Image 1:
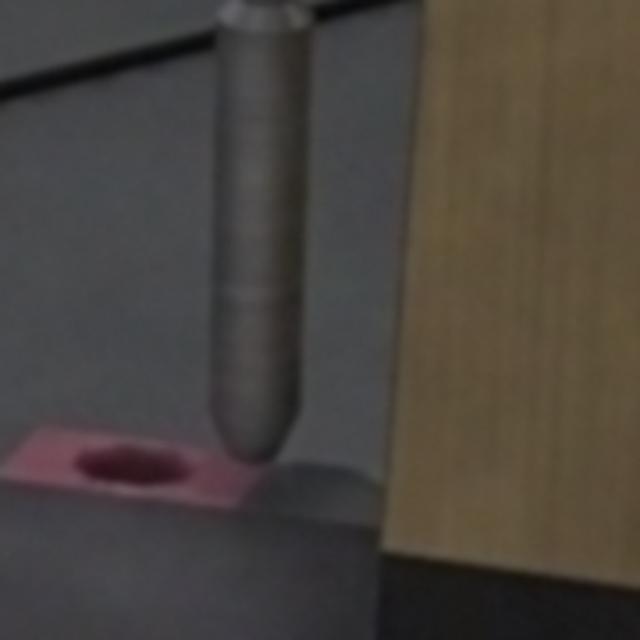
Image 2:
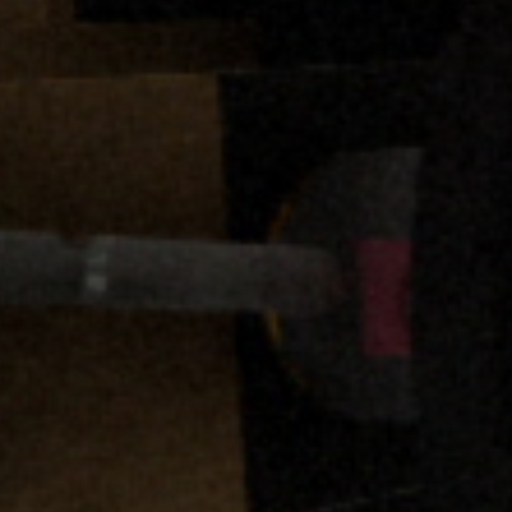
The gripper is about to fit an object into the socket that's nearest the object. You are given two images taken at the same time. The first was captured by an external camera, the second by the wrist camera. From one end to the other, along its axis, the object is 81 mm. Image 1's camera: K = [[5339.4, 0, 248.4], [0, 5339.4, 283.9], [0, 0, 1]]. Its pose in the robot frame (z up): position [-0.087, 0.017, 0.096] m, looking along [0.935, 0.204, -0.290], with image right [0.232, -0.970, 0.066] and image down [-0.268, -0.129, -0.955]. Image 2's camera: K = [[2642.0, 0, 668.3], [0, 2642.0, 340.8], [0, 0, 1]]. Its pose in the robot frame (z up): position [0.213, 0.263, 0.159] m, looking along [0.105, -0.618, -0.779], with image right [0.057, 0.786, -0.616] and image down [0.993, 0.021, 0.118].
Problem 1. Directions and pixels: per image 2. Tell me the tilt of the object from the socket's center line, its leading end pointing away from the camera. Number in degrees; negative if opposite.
1

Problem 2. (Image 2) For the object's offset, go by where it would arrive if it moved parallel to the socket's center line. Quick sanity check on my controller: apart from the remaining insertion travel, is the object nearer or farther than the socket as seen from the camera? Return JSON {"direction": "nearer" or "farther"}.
{"direction": "farther"}

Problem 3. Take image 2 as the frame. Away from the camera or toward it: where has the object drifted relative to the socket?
Away from it
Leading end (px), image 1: [252, 456]
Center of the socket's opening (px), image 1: [134, 466]
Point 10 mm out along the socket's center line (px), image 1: [144, 320]
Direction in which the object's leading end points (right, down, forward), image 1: [-0.03, 0.91, 0.41]
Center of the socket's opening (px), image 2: [423, 298]
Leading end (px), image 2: [340, 281]
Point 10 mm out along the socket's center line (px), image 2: [346, 310]
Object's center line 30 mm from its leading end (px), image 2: [88, 271]
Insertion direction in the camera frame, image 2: [0.62, -0.12, 0.78]
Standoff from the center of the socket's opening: 2.4 mm
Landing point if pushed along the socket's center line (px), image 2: [359, 278]
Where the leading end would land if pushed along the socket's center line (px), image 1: [250, 492]

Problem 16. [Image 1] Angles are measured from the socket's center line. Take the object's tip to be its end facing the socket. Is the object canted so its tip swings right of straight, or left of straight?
Right
